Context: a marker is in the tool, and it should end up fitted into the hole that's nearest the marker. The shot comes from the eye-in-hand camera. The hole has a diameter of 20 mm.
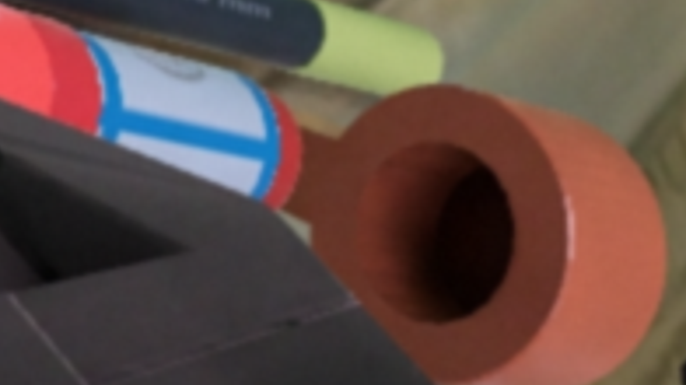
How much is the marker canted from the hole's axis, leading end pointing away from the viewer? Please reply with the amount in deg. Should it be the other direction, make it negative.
0
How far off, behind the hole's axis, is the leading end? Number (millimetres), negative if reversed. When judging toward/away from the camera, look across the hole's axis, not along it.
-0.1
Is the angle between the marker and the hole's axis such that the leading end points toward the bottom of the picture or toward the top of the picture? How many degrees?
1° down
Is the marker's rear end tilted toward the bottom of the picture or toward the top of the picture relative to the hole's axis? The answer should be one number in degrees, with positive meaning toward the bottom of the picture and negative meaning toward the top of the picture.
-1
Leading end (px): x=249, y=155
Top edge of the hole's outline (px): x=444, y=141
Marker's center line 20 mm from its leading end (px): x=124, y=128
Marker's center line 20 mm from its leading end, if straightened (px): x=124, y=131
